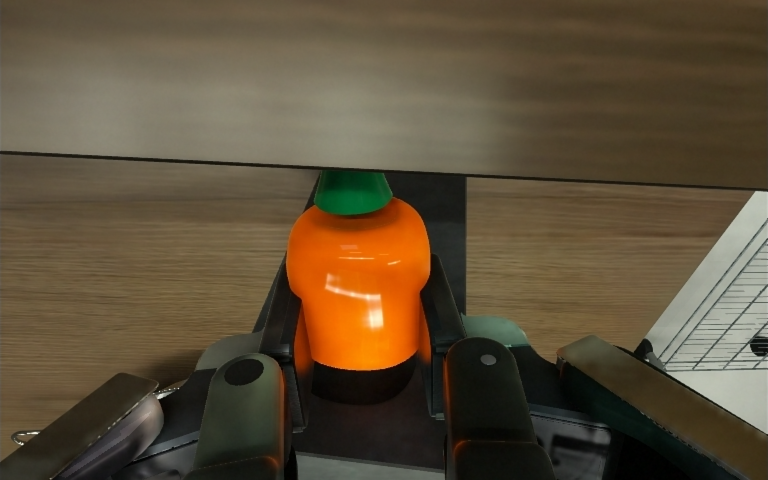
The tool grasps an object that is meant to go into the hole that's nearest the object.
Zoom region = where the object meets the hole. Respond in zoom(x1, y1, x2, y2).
zoom(180, 50, 610, 480)
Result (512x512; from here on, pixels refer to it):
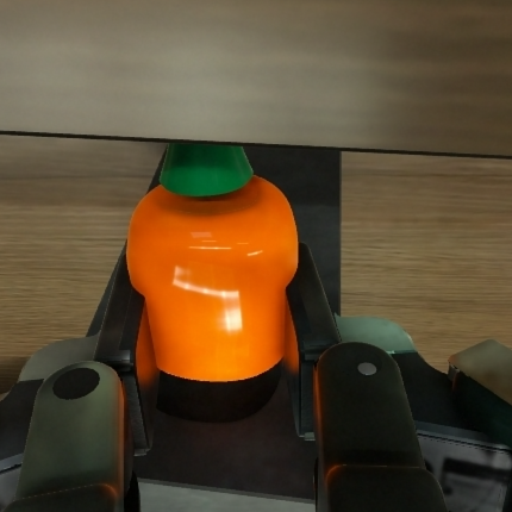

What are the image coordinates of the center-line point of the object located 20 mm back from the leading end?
(212, 256)

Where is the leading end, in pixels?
(219, 333)

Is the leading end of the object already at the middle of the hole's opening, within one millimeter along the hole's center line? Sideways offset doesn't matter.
No

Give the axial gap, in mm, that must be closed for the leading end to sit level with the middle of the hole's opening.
20 mm

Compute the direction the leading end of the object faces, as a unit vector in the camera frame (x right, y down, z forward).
[0.05, 0.86, 0.50]

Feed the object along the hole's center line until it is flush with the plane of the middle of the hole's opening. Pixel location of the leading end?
(223, 384)

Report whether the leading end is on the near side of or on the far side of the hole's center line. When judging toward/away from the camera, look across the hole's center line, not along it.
Near side

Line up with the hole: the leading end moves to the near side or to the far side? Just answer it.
Far side

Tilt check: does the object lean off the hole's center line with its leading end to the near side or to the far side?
Near side

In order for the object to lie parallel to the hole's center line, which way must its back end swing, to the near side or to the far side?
Near side

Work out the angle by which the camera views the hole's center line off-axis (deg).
35

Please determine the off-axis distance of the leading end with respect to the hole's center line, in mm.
8
